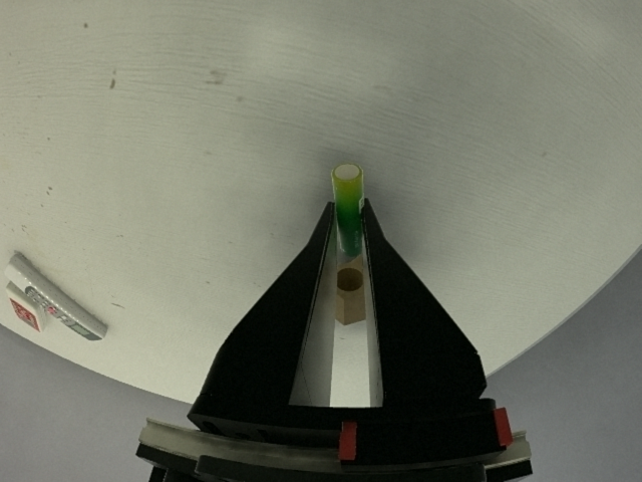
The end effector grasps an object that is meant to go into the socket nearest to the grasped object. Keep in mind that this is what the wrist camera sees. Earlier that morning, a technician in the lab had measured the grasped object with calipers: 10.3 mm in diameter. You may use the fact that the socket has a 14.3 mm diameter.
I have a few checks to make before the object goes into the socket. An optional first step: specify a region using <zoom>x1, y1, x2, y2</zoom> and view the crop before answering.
<zoom>310, 170, 470, 330</zoom>
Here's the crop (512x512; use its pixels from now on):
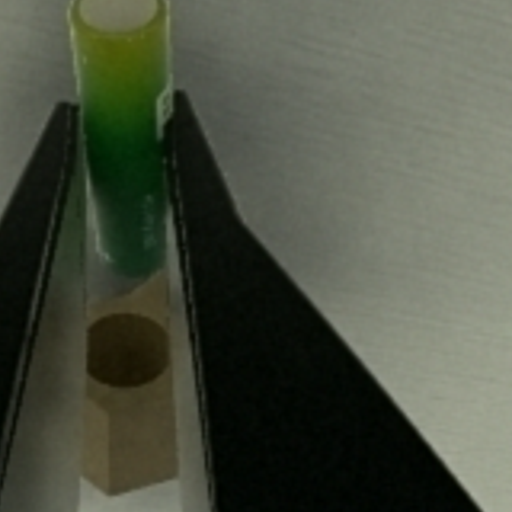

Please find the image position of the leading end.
(136, 253)

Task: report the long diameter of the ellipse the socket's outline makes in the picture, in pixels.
95

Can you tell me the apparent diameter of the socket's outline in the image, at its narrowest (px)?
75

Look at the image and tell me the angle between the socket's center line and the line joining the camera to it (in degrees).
38

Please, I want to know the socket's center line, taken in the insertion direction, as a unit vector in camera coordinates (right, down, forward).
[0.06, 0.71, 0.70]

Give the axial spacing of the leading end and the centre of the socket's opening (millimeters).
19.2

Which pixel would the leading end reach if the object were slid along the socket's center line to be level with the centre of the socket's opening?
(134, 340)

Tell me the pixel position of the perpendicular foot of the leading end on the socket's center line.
(125, 262)

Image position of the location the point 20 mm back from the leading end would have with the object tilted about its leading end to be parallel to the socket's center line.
(137, 140)

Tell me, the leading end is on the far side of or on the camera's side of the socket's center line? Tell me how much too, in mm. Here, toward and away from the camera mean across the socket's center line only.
1.7 mm to the far side

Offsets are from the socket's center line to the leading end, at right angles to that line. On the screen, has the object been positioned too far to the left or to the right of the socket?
It has been positioned too far to the right.

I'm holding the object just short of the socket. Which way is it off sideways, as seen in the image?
Right.

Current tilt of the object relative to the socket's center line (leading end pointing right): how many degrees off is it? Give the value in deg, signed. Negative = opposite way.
3

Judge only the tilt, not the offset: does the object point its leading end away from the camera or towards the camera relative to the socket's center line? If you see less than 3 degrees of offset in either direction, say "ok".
Away
